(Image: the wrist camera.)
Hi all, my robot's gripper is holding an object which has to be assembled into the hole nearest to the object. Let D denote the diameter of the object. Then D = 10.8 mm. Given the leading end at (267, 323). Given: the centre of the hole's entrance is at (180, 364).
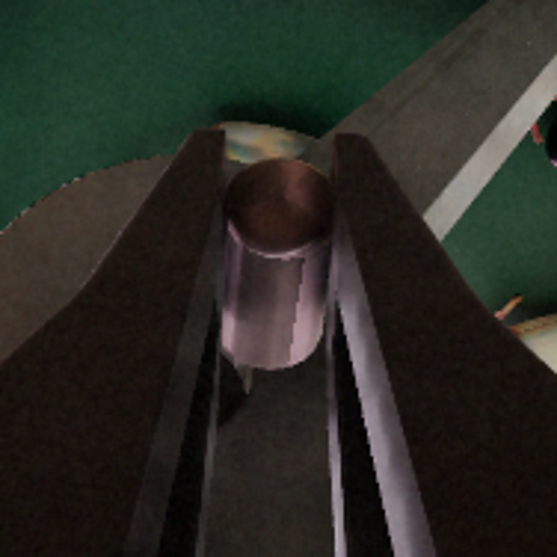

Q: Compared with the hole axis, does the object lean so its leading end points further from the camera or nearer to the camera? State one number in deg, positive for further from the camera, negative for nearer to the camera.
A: -10
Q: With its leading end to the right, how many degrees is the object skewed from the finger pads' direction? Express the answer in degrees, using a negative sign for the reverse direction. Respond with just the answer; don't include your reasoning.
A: -3
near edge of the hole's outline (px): (172, 439)
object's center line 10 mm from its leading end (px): (275, 259)
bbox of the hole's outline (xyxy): [107, 296, 252, 438]
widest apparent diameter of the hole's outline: 148 px
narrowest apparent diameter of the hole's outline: 142 px
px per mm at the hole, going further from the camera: 9.2
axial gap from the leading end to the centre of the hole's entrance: 12.7 mm
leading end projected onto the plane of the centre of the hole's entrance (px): (260, 375)
